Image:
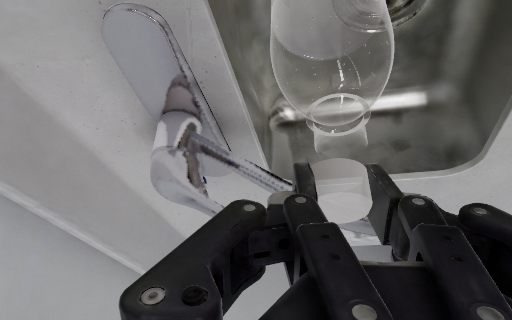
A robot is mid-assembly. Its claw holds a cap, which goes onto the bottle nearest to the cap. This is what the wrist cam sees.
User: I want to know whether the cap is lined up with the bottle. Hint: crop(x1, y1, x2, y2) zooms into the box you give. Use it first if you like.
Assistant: crop(230, 70, 430, 270)
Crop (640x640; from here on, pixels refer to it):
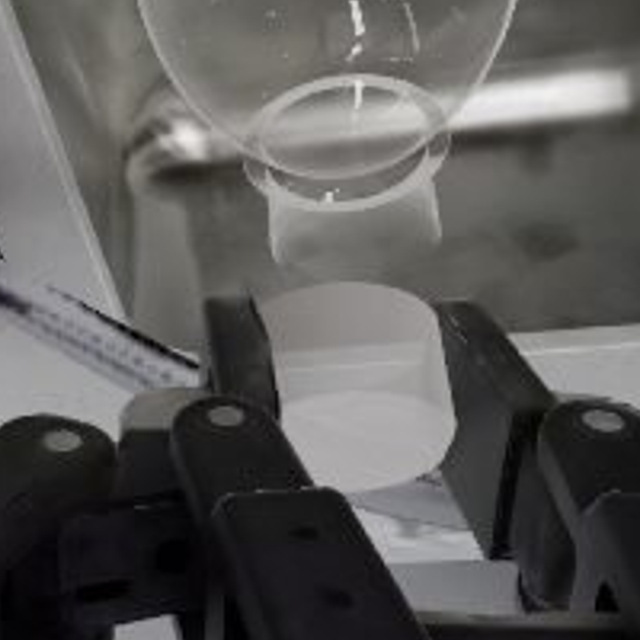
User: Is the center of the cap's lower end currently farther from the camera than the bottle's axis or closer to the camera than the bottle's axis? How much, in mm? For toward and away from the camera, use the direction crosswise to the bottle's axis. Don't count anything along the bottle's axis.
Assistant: Farther, 0.3 mm
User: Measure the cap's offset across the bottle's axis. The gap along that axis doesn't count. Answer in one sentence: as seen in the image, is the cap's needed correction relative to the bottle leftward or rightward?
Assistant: Its needed correction is rightward.
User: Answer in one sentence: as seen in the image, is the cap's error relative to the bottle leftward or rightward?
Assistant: Its error is leftward.
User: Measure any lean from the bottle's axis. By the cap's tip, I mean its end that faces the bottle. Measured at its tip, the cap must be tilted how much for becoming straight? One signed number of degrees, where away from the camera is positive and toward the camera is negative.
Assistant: -2.8°
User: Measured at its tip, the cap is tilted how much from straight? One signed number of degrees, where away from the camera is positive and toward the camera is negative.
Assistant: +2.8°
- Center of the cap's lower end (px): (336,340)
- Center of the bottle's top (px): (345,154)
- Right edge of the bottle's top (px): (451,141)
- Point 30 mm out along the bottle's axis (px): (362,311)
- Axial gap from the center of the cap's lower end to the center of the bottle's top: 34.5 mm
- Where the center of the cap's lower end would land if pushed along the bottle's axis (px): (318,158)
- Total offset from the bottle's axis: 4.3 mm
